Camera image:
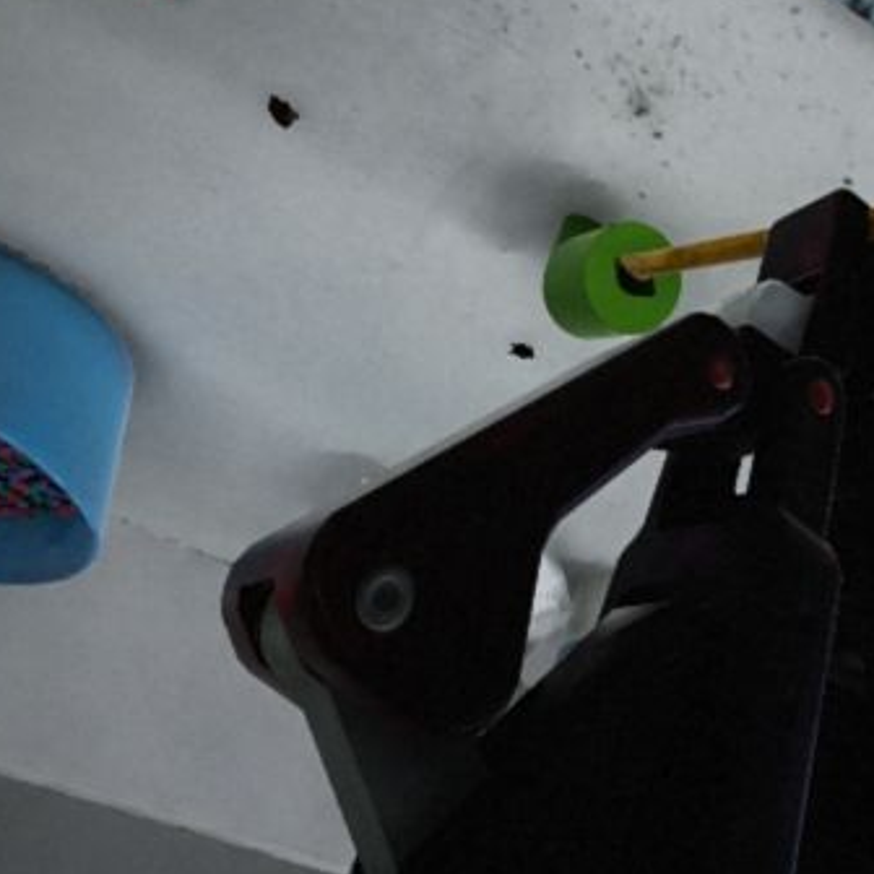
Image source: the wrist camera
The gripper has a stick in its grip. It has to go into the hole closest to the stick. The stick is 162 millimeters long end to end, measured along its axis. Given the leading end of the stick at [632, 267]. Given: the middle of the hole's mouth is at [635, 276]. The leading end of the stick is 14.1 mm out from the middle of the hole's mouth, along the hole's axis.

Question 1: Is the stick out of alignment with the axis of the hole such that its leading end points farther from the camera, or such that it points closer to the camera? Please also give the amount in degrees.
farther, 1 deg
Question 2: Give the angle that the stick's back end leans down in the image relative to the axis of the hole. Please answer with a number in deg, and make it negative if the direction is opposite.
+2
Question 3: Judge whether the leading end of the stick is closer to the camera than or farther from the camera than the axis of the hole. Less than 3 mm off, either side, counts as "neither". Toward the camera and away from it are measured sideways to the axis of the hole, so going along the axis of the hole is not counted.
closer
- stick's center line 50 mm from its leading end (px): [740, 247]
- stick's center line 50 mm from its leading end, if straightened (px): [741, 241]
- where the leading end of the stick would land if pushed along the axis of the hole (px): [608, 273]
